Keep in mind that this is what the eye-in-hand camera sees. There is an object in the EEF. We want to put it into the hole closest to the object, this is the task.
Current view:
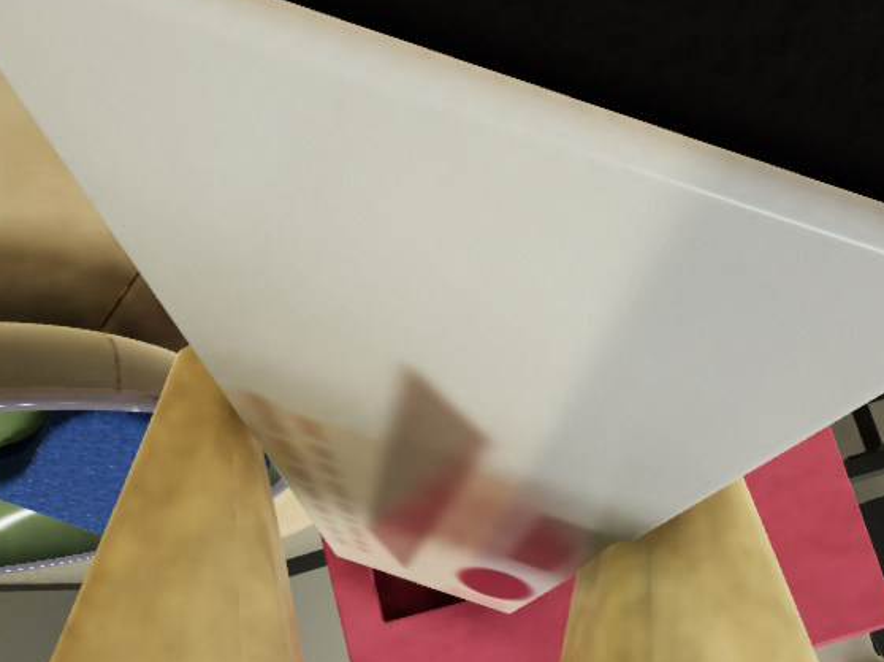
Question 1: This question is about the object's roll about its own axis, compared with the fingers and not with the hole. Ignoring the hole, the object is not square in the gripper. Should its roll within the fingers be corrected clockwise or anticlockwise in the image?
Anticlockwise
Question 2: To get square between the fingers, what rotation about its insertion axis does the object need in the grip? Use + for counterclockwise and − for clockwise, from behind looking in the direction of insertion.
18°
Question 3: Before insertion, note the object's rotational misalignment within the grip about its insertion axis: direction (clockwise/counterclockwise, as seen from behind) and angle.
Clockwise, 18°
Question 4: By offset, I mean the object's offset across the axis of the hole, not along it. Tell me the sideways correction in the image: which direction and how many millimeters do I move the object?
Right, 3.0 mm
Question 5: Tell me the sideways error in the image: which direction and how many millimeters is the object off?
Left, 3.0 mm
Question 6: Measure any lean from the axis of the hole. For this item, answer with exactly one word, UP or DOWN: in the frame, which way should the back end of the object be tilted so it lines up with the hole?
DOWN
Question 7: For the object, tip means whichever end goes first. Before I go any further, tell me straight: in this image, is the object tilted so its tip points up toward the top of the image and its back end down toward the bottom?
No
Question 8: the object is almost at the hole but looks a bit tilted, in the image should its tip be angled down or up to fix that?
its tip should be angled up.
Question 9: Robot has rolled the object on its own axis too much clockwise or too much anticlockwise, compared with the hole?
clockwise
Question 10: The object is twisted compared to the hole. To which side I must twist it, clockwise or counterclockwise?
Counterclockwise
